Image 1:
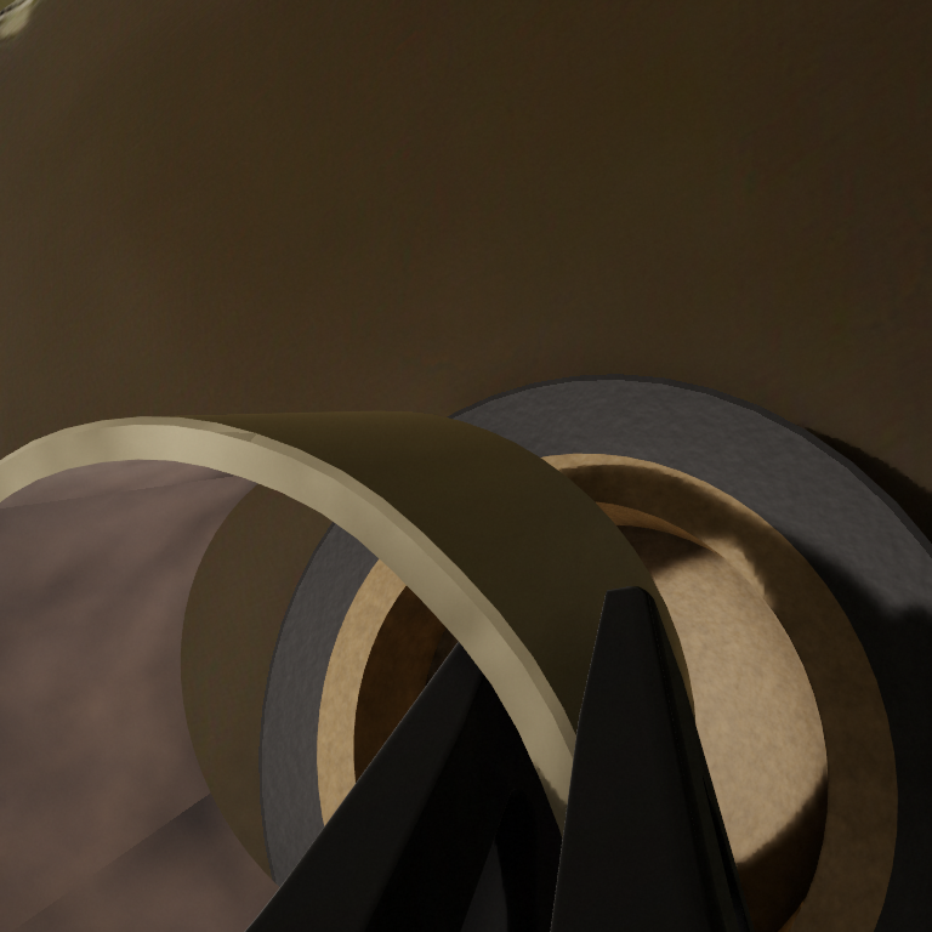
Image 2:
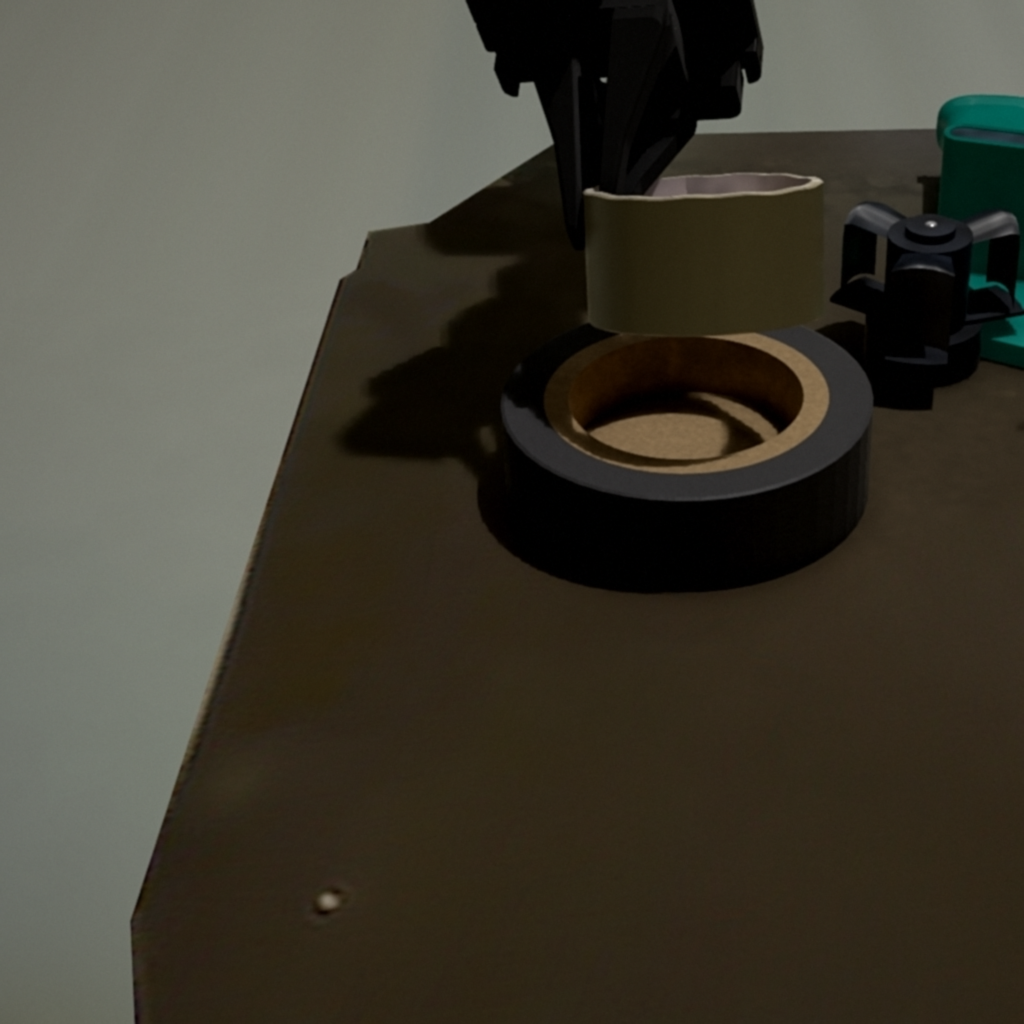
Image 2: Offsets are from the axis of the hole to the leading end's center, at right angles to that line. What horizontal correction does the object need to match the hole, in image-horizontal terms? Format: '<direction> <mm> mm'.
left 8 mm

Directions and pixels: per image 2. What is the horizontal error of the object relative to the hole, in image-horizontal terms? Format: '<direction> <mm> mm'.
right 8 mm

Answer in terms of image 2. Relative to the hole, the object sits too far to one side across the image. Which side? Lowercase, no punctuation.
right

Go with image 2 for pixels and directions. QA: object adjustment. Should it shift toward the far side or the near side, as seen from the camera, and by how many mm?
Far side, 9 mm

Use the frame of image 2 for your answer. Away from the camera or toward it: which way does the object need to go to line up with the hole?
away

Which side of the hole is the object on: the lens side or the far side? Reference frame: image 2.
the lens side

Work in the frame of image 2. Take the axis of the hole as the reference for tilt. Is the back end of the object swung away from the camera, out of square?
Yes
